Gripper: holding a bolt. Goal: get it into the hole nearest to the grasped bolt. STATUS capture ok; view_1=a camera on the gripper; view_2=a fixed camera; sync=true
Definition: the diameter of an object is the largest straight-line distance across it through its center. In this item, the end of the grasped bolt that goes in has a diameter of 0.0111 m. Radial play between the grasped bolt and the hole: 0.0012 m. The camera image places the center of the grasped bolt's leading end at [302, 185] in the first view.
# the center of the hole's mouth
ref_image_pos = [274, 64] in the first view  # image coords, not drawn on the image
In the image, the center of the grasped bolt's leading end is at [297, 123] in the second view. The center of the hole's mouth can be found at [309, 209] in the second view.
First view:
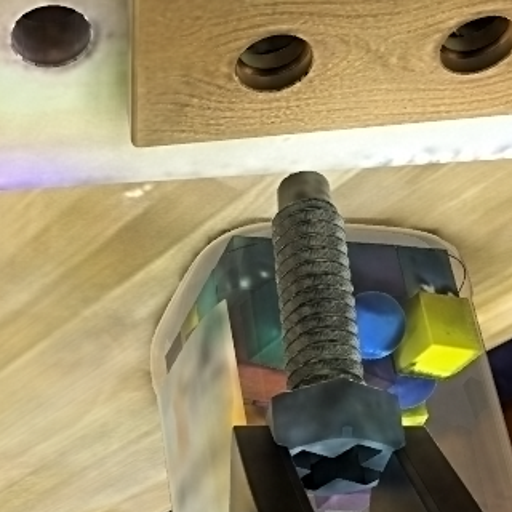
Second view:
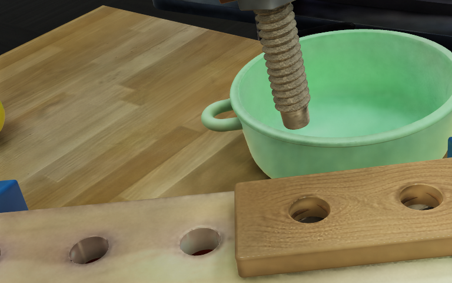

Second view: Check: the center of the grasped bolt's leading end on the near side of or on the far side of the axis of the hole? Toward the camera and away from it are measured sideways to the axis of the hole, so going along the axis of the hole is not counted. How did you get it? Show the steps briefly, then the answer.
The second view: leading end at [297, 123], hole at [309, 209]
The first view: leading end at [302, 185], hole at [274, 64]
Let g be the gap along the axis, d the offset away from the second view's camera, and s the offset to the right in the second view
s ≈ -1.1 mm
In the second view it looks 26.9 mm out along the axis: 0.77 g + 0.63 d = 26.9
In the first view it looks 19.3 mm out along the axis: 0.75 g - 0.63 d + 0.19 s = 19.3
Solving: g = 30.5 mm, d = 5.4 mm
Final answer: far side

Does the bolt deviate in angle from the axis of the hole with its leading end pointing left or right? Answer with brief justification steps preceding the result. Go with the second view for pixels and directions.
Leading end at [297, 123]
30 mm back along its center line: [278, 36]
If it were straight, that would be at [287, 35]
The difference has a component of 9.1 px left
At about 3.46 px/mm, that's 9.1 / 3.46 = 2.6 mm
Its back end leans asin(2.6 / 30) = 5° that way, so its leading end points right
Final answer: right

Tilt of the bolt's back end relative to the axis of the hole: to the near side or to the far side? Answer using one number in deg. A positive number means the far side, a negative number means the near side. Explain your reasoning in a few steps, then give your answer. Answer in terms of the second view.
If it were straight, the bolt would be seen about 58° from end-on
It's seen about 60° from end-on
Its back end leans 60 - 58 = 2° to the far side, so its leading end points to the near side
Final answer: 2
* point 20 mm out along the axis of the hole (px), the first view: [293, 155]
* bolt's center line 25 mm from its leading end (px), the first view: [317, 315]
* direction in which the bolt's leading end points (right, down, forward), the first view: [-0.01, -0.89, 0.45]
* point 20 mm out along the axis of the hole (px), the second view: [304, 160]
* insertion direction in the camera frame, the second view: [0.15, 0.83, 0.54]
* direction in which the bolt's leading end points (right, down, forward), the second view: [0.23, 0.84, 0.49]
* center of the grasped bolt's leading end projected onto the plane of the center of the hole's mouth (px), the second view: [305, 199]
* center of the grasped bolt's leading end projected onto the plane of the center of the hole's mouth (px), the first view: [273, 42]

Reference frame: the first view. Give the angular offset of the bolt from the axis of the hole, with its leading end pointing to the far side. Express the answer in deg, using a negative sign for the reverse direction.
3
